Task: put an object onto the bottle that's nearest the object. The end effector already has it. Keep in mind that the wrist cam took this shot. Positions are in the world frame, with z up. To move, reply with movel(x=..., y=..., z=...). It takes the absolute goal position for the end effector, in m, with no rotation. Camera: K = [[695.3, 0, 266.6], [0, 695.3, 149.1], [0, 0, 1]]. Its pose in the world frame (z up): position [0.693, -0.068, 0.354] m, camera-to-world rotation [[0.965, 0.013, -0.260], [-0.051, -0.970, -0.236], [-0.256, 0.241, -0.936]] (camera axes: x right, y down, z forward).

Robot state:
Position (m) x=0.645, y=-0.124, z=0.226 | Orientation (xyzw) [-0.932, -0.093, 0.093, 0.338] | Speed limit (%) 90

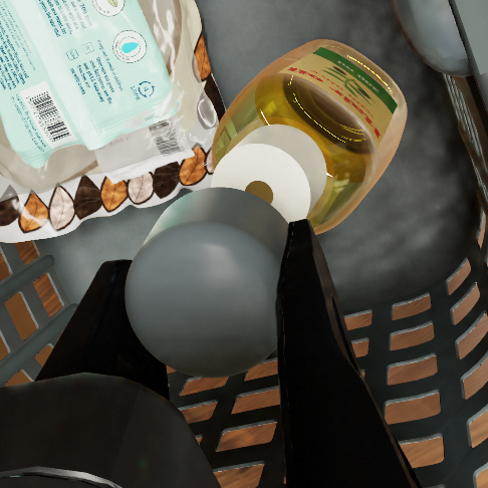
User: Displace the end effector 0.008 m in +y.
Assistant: movel(x=0.645, y=-0.116, z=0.226)
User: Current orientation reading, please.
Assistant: [-0.932, -0.093, 0.093, 0.338]
